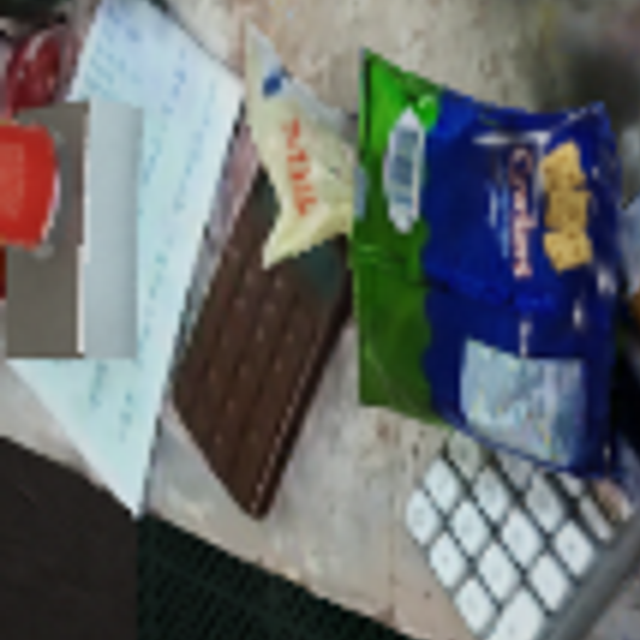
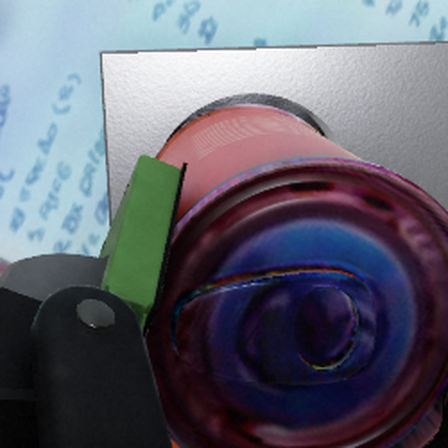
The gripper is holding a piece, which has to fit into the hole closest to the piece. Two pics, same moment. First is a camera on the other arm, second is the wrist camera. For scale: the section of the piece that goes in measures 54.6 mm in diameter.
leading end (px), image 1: (35, 186)
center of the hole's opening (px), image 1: (45, 194)
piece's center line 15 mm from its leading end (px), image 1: (10, 183)
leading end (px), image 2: (245, 205)
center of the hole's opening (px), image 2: (252, 195)
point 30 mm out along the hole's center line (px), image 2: (268, 218)
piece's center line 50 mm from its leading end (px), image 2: (277, 260)
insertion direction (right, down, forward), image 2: [-0.10, -0.14, 0.98]
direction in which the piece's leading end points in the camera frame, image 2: [-0.12, -0.17, 0.98]
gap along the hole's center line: 5.6 mm
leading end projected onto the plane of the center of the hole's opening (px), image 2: (243, 201)
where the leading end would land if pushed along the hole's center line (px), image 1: (44, 188)

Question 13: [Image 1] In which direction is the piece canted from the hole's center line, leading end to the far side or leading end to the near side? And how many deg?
near side, 2°

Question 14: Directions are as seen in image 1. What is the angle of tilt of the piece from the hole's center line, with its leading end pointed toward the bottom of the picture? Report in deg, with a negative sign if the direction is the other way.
-1

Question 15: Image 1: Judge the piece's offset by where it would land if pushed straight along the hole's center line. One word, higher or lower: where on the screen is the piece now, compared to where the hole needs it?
higher

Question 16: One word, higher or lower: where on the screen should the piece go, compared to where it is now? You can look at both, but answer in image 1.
lower

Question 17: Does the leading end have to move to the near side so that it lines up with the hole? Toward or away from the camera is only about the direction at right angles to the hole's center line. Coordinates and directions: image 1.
yes
